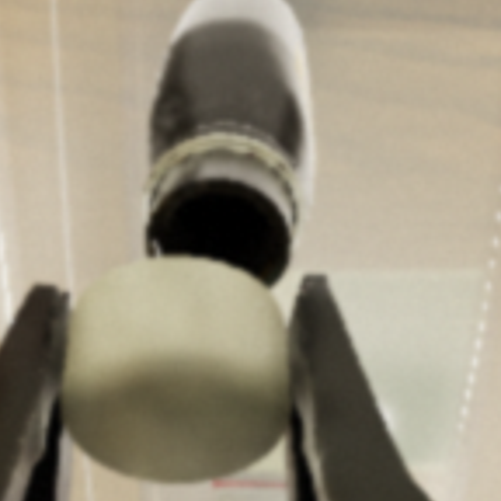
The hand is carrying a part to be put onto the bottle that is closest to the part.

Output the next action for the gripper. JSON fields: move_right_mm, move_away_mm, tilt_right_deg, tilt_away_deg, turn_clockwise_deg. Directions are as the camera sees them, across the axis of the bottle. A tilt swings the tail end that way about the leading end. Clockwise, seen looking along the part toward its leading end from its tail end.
{"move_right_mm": 3.3, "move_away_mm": -0.5, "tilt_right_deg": -8, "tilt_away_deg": -11, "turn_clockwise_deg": 0}
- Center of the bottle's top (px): (217, 246)
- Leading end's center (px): (177, 335)
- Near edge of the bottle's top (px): (230, 180)
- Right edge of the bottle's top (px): (290, 259)
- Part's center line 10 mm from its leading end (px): (176, 390)
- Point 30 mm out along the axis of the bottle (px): (199, 350)
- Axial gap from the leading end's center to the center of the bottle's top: 27 mm
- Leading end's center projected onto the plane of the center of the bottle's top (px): (197, 245)
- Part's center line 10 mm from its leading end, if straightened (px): (167, 378)
